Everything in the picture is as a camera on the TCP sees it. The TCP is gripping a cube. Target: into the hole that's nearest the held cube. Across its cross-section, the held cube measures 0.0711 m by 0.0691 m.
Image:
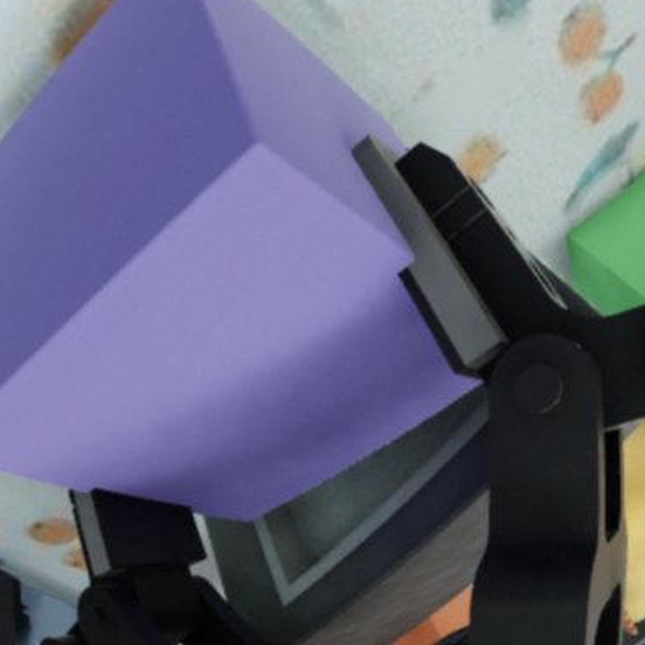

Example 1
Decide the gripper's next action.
Swing the cube's rear end 9° to the far side, pivoting on its leading end. Turn it 12° counterclockwise, as seen from its rear end. Shift the cube 12 mm toward the bottom of the picture and 1 mm to the far side. Then guide it straight in.
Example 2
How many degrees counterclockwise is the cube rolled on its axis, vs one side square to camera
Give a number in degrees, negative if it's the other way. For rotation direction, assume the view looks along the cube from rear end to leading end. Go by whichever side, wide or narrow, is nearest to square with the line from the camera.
-33
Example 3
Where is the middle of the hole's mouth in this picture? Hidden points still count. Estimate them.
(334, 377)
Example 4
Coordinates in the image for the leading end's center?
(326, 316)
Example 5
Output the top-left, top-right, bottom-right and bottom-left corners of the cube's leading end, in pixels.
(196, 292), (390, 124), (532, 347), (249, 522)
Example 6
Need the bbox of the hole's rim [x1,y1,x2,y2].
[217, 191, 523, 586]
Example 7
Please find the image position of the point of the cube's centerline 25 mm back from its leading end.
(250, 276)
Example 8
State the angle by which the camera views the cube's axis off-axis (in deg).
43
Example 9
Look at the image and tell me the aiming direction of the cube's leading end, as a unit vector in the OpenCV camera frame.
[0.68, 0.44, 0.59]
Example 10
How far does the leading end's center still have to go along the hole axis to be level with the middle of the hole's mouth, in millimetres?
11 mm
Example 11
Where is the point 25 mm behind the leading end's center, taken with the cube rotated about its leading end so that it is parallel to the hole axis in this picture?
(238, 275)
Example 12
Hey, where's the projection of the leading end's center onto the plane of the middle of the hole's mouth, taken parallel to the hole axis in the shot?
(359, 330)
